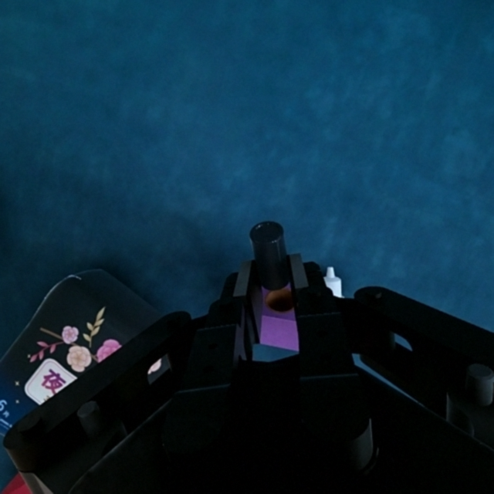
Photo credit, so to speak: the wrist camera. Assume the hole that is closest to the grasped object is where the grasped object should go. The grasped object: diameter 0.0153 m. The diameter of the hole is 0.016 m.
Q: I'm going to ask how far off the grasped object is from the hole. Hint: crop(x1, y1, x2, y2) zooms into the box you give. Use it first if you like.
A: crop(190, 200, 350, 360)
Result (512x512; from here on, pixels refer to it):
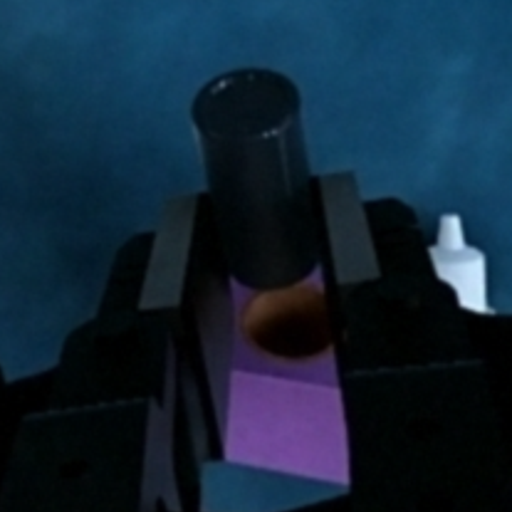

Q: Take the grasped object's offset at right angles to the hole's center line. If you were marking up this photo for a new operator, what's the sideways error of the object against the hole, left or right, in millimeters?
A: Left, 3.4 mm

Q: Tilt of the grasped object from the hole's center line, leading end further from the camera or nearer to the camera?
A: Further

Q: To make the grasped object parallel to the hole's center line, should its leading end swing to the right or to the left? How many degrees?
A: Left, 6°

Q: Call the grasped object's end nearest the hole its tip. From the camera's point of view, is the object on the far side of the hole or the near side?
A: The near side

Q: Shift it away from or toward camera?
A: Away
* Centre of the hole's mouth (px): (293, 320)
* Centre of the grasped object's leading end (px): (272, 253)
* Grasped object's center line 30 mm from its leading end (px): (246, 109)
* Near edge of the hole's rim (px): (293, 357)
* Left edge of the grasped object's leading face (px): (223, 256)
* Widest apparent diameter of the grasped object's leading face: 99 px
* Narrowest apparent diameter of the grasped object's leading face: 74 px

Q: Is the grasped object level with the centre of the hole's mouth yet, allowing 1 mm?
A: No
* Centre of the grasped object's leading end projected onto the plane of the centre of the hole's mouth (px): (273, 334)
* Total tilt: 7°
